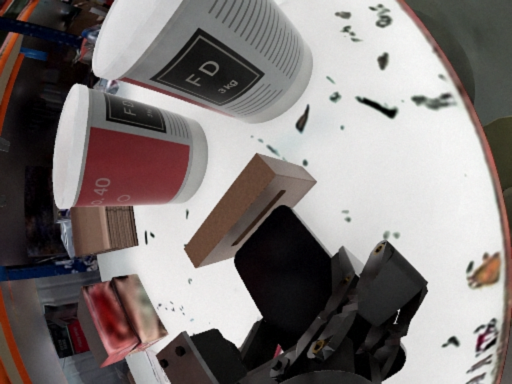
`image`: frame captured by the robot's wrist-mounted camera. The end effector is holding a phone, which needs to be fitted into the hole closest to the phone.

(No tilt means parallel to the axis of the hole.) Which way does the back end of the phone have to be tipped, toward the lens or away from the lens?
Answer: Away from the lens
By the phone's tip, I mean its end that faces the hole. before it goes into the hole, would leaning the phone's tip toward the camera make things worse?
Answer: no
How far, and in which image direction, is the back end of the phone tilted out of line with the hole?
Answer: 4° to the left
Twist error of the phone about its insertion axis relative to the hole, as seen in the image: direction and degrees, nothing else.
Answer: clockwise 5°
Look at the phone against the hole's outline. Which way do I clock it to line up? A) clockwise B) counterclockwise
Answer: B
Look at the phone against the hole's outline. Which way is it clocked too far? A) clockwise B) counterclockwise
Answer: A
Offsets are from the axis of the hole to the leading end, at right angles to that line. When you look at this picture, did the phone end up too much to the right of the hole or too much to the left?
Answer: left
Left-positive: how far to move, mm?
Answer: -5.6 mm
